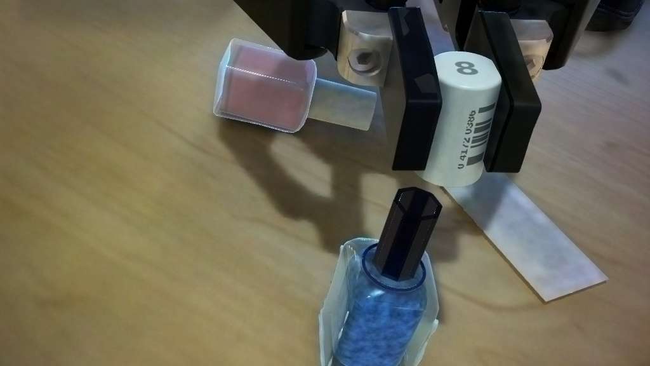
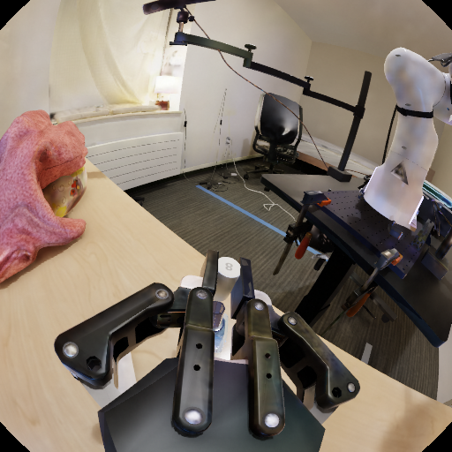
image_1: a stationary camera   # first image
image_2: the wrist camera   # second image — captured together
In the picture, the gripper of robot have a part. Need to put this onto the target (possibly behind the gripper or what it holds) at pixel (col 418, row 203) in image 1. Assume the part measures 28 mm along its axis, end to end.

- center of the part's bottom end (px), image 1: (445, 166)
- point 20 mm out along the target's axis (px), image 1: (441, 143)
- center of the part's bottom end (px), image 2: (217, 290)
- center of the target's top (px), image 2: (216, 307)
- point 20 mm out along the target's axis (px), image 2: (220, 292)
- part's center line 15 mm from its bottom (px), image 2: (223, 278)
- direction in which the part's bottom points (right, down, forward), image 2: [-0.30, 0.76, 0.58]
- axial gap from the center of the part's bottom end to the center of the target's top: 16.1 mm
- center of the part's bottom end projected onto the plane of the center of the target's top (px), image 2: (214, 303)
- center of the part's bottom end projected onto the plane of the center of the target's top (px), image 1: (427, 213)

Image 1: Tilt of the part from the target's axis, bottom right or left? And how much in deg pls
8 deg right

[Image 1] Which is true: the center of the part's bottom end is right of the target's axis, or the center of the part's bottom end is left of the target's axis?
right

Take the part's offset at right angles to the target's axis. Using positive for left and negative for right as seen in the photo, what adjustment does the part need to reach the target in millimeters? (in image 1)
+3.1 mm

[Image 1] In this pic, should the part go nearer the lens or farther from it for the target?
Farther

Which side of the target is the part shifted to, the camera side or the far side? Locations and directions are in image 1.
The camera side, 2.8 mm.
